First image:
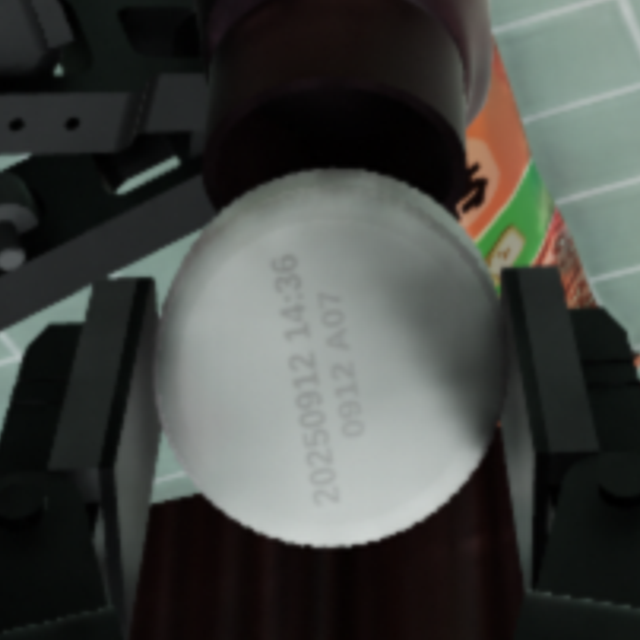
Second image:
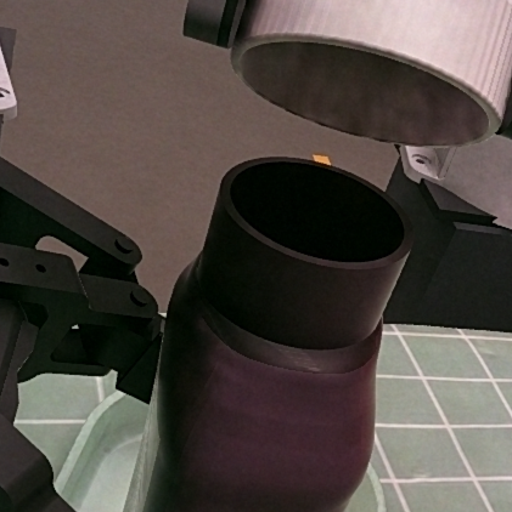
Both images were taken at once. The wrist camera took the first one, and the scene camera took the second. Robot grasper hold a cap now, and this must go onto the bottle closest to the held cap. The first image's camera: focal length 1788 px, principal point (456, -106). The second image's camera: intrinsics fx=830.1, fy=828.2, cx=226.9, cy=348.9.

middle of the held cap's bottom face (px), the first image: (333, 338)
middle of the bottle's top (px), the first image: (334, 174)
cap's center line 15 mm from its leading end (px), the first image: (331, 368)
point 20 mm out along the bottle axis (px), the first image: (332, 295)
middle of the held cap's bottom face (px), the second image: (360, 99)
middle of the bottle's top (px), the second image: (318, 207)
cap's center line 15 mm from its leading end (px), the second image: (389, 3)
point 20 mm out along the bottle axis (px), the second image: (356, 100)
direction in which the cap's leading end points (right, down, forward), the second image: [-0.28, 0.96, 0.02]
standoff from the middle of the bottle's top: 22.3 mm
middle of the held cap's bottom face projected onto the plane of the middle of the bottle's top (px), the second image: (316, 222)
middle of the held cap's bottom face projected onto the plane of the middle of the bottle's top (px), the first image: (336, 201)
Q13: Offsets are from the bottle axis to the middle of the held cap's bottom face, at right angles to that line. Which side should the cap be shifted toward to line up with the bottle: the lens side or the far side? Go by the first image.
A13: the lens side
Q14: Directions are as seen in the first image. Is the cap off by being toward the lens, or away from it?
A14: Away from the lens, 5.2 mm.
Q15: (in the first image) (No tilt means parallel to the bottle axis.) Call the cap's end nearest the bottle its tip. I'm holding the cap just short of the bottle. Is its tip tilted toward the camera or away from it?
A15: Away from the camera.
